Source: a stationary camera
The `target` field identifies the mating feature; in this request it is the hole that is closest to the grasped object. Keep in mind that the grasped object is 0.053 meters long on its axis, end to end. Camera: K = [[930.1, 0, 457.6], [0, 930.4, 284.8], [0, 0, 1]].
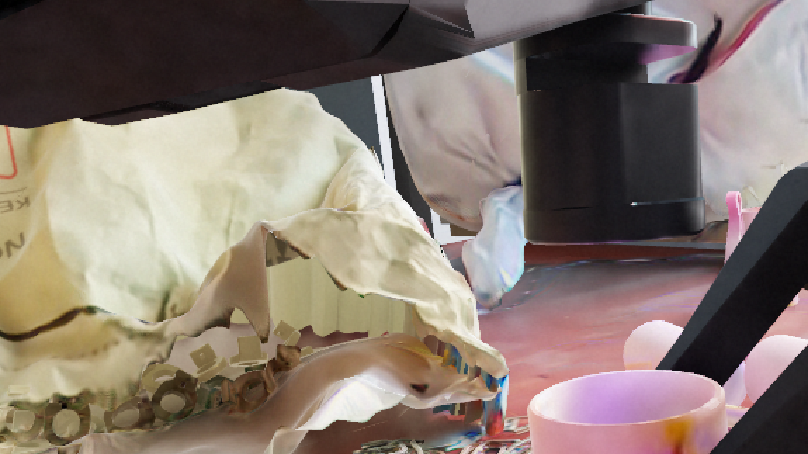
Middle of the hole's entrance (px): (624, 395)
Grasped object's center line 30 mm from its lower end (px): (603, 37)
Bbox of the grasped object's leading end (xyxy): [525, 230, 706, 245]
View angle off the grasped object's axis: 87°
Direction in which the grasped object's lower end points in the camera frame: [0.07, 0.99, 0.10]
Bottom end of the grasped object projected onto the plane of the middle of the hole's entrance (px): (630, 398)
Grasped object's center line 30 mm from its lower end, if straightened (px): (593, 37)
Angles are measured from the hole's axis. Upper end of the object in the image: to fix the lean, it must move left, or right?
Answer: left
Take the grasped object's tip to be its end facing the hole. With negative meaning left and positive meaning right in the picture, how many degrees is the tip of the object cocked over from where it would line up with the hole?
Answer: -3°
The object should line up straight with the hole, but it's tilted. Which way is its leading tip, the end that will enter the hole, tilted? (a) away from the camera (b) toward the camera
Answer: b
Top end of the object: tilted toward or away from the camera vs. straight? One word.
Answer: away
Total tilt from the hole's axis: 4°
